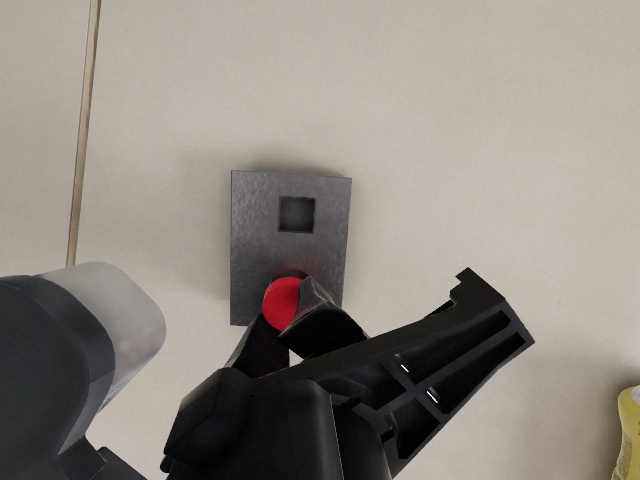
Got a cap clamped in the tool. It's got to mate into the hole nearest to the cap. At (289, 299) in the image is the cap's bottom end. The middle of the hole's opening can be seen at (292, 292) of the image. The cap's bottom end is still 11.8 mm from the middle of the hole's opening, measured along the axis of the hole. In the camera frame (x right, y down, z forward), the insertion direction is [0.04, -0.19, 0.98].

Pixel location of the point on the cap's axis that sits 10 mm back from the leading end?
(288, 308)
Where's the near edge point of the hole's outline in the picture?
(300, 270)
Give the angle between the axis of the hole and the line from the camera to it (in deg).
22
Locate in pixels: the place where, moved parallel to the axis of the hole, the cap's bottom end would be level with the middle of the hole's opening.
(292, 292)
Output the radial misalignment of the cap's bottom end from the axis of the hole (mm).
0.4
